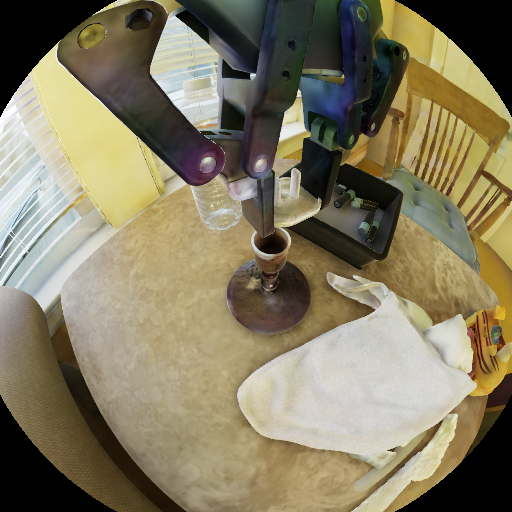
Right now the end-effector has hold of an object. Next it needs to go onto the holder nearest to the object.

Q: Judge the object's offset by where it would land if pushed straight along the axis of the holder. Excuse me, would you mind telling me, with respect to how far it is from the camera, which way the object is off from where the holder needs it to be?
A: Too near the camera
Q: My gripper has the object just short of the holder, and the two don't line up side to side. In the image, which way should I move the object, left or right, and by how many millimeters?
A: Left, 7.2 mm
